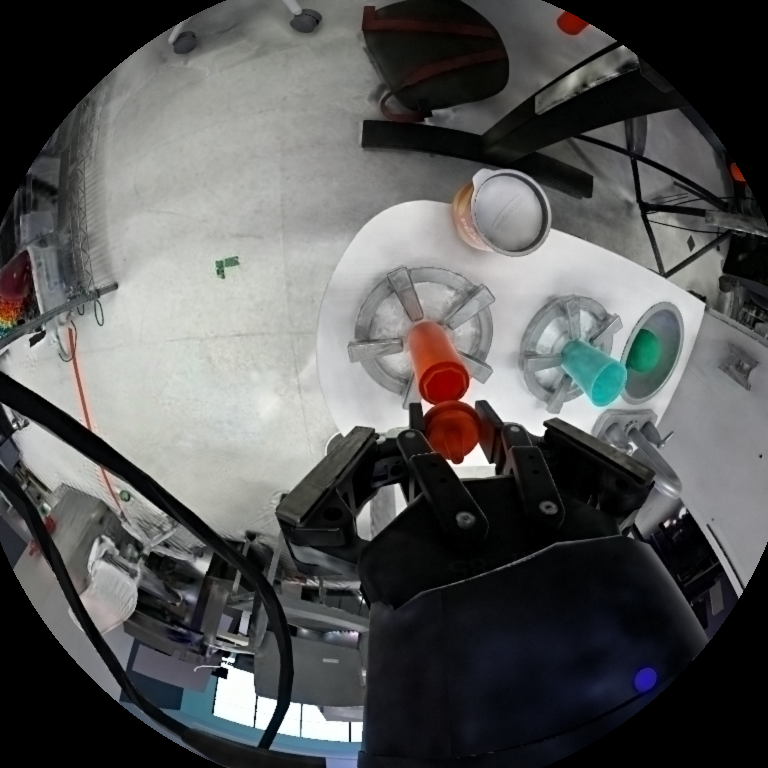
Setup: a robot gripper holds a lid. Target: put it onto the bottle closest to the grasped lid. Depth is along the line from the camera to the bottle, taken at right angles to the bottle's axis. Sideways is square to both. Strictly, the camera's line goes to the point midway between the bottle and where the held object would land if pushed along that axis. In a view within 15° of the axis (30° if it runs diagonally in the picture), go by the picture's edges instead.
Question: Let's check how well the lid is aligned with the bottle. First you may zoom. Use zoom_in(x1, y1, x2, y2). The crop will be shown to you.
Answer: zoom_in(390, 340, 540, 490)
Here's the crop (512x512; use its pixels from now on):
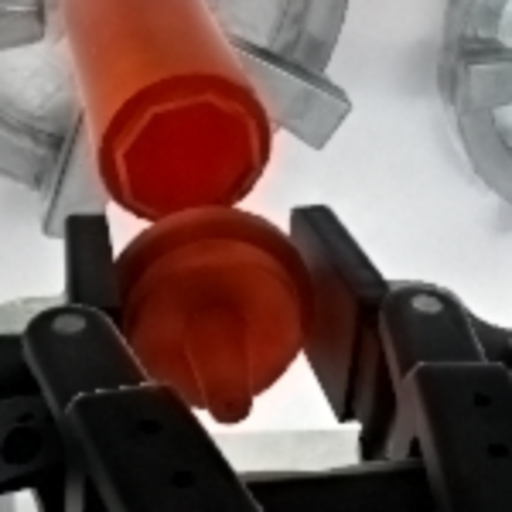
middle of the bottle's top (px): (190, 162)
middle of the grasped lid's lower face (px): (206, 302)
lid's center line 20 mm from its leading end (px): (226, 363)
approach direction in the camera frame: [-0.03, -0.50, 0.87]
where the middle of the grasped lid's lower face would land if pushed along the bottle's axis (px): (168, 194)
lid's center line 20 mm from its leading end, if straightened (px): (234, 384)
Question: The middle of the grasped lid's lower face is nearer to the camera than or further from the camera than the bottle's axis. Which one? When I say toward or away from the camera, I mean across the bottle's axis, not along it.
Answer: further
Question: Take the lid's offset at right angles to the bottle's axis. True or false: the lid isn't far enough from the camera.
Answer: False
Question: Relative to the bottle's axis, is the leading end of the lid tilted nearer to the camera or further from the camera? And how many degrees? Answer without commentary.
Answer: 12° further
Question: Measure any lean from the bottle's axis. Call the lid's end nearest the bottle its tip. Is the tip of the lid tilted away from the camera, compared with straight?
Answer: Yes
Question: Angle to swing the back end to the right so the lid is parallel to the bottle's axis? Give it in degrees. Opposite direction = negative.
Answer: 0
